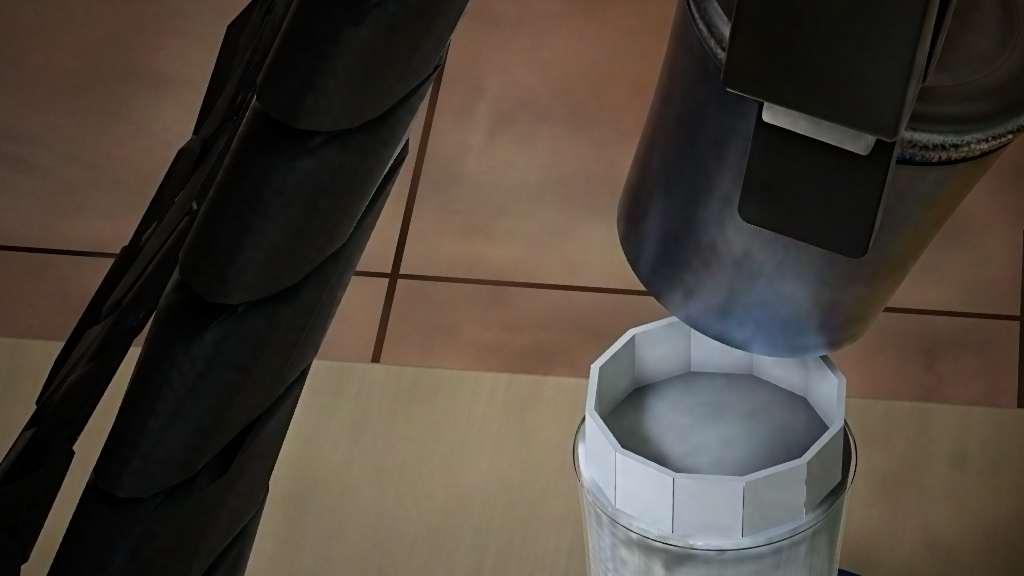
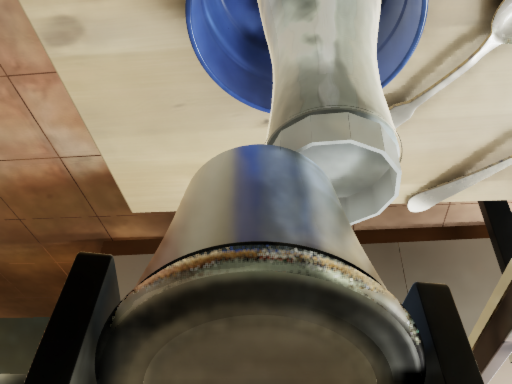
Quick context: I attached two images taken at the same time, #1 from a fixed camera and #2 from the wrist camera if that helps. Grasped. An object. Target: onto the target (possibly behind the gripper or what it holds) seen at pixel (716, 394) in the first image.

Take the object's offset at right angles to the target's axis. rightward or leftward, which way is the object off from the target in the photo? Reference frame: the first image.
rightward
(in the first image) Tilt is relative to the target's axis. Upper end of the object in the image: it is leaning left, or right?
right
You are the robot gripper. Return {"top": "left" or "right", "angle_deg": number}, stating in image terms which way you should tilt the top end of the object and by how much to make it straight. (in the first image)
{"top": "left", "angle_deg": 18}
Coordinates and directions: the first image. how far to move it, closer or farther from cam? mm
closer, 23 mm
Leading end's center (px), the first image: (751, 250)
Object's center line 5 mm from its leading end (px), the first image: (761, 230)
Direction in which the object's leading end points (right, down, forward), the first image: [-0.29, 0.66, 0.69]
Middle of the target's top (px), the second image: (332, 188)
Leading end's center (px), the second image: (260, 214)
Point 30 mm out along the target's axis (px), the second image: (338, 267)
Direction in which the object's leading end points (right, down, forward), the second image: [0.01, -0.52, 0.86]
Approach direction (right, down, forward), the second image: [0.05, -0.76, 0.64]
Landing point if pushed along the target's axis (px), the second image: (261, 183)
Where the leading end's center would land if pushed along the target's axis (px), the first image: (749, 308)
